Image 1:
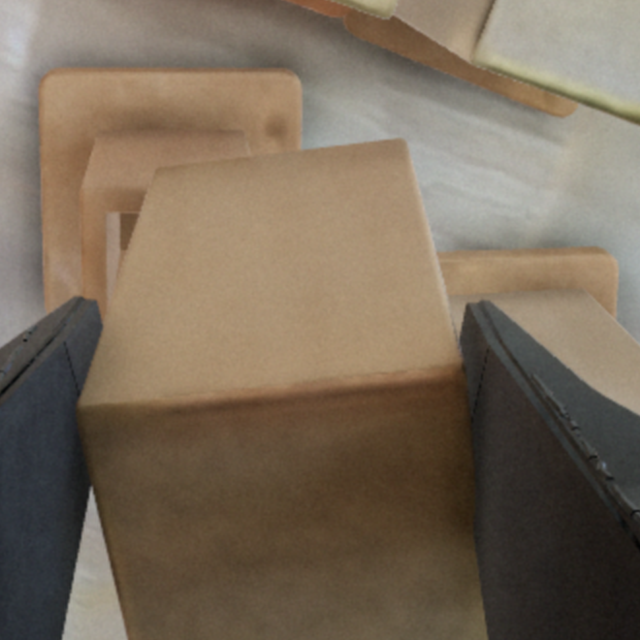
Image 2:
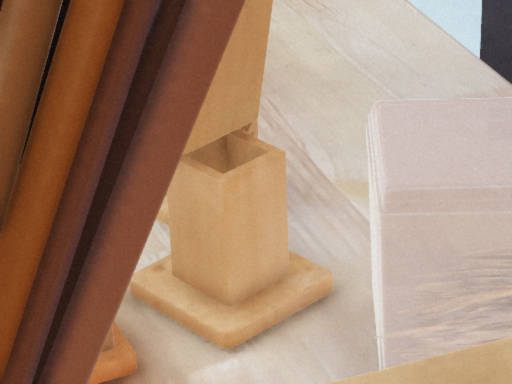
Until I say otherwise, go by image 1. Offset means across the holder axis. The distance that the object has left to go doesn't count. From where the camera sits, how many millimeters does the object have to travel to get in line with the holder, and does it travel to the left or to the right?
21.4 mm, to the left
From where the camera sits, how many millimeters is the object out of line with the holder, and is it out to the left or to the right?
21.4 mm, to the right
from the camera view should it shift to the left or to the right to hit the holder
to the left
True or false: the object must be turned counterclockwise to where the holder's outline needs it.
False
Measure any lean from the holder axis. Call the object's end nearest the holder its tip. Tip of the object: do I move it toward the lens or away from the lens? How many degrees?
Away from the lens, 5°
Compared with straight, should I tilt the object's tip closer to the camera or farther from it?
Farther from the camera.
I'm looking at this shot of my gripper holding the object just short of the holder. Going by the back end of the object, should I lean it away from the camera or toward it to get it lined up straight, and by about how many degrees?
Toward the camera, 5°
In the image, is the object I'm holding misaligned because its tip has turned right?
Yes
